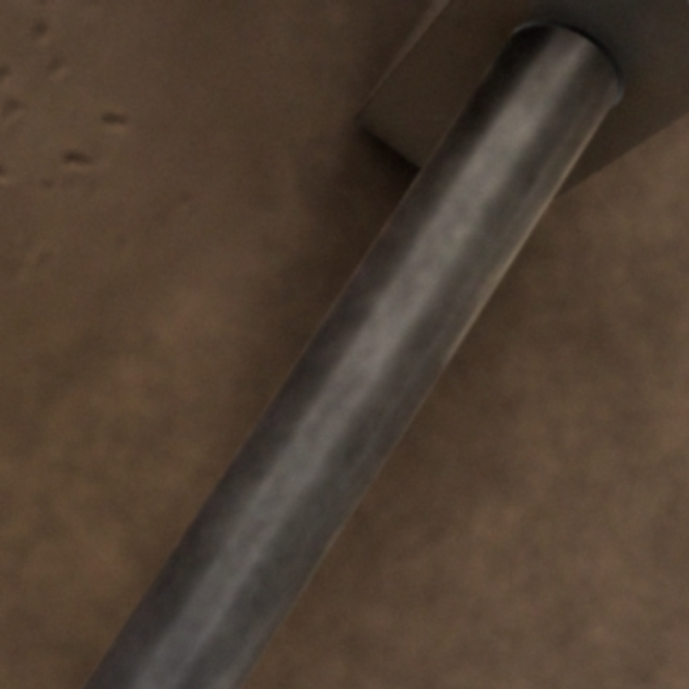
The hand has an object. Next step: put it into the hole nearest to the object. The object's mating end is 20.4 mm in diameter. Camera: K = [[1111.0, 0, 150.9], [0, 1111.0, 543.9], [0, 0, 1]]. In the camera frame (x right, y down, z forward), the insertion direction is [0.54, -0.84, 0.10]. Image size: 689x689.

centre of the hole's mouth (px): (563, 68)
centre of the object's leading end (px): (560, 70)
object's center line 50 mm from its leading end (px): (401, 315)
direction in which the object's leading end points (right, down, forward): [0.55, -0.83, 0.12]
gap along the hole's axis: 3 mm
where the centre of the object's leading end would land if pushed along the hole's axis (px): (569, 55)
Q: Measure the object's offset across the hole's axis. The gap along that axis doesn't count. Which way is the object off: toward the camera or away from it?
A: Toward the camera, 4 mm.
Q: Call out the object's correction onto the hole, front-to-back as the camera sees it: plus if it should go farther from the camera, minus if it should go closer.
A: +4 mm
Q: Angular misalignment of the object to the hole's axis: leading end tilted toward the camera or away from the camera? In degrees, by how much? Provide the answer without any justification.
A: away, 1 deg
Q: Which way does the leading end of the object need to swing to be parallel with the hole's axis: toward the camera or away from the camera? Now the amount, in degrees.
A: toward, 1 deg
